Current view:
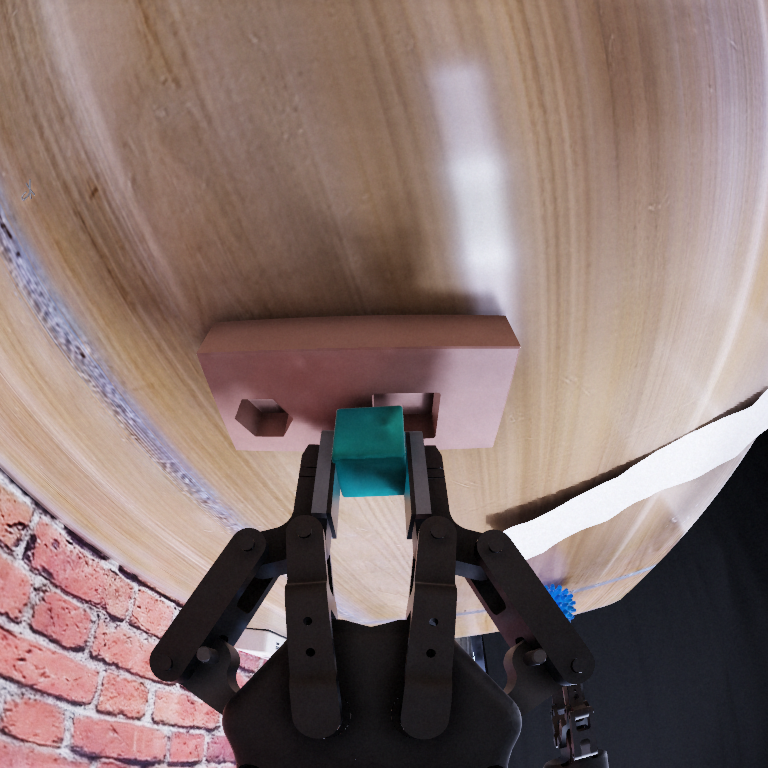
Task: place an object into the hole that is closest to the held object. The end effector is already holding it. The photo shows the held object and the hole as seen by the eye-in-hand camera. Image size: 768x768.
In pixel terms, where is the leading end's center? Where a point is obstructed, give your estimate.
(372, 428)
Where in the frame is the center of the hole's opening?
(405, 417)
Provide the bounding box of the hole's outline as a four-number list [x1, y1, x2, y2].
[372, 392, 441, 439]
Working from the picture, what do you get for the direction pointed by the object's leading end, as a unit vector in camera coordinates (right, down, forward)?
[-0.01, -0.66, 0.75]
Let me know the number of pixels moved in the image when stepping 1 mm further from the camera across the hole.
1.6
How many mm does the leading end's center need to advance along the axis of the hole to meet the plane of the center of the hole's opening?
4.0 mm
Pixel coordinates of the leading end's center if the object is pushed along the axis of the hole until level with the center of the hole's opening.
(372, 421)
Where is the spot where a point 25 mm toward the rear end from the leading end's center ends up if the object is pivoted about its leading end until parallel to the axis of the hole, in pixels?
(371, 477)
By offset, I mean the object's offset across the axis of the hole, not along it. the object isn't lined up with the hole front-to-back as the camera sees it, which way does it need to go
forward, toward the camera
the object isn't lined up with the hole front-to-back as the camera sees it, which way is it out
back, away from the camera
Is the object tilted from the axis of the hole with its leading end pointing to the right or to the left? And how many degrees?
0 degrees
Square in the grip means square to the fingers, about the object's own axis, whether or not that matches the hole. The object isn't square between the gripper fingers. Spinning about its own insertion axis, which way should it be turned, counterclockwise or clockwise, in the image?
clockwise
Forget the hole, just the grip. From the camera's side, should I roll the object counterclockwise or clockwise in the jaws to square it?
clockwise
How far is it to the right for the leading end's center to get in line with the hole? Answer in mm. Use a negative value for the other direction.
14.2
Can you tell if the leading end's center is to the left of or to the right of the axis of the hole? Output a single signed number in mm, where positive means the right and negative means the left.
-14.2
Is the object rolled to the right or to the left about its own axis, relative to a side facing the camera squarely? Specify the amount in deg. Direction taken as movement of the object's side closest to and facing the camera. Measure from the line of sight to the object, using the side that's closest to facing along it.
left, 6 degrees
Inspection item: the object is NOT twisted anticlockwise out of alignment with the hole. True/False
False
